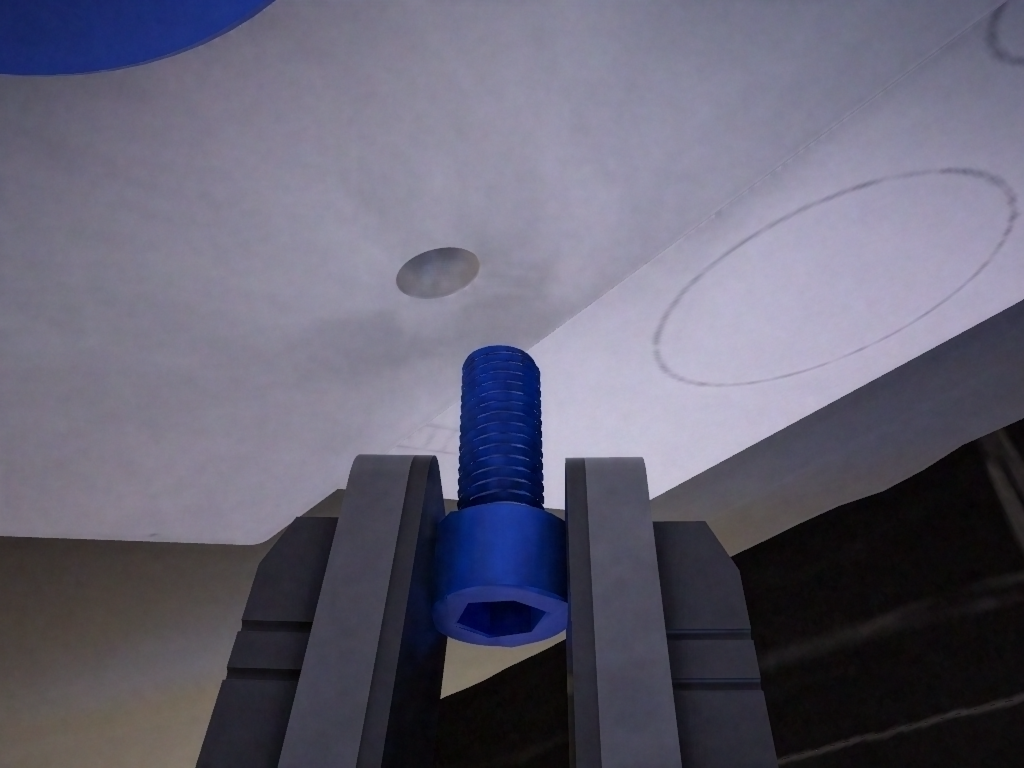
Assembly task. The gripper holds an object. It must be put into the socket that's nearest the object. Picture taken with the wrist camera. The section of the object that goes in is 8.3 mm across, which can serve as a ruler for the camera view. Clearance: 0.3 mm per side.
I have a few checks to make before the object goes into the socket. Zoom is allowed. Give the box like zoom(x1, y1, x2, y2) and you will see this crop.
zoom(240, 30, 830, 620)
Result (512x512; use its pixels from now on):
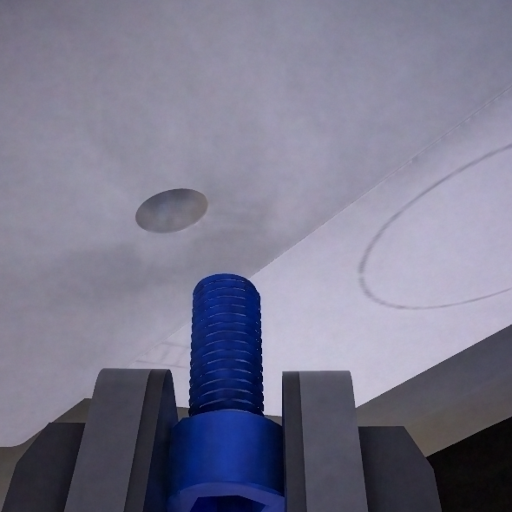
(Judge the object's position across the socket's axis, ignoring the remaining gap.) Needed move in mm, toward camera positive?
5 mm
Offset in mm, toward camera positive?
-5 mm
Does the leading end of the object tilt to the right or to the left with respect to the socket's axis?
Right
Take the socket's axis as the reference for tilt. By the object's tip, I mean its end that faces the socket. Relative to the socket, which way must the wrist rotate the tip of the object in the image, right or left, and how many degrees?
Left, 12 degrees
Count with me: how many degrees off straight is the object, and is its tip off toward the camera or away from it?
14 degrees, away from the camera.
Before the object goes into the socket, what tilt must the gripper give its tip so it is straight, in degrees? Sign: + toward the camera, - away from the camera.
+14°
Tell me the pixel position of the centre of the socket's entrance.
(172, 212)
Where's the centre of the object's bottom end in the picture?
(226, 294)
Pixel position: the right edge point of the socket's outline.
(207, 202)
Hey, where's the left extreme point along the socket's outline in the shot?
(137, 222)
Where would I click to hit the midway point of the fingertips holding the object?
(227, 478)
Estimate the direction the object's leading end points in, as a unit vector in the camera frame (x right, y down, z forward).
[-0.01, -0.78, 0.63]
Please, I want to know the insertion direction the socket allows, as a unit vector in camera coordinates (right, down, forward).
[-0.25, -0.86, 0.44]
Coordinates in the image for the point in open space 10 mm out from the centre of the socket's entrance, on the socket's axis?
(190, 281)
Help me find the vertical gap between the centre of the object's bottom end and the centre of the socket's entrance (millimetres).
10 mm
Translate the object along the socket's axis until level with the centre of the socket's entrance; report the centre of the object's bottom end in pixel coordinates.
(206, 225)
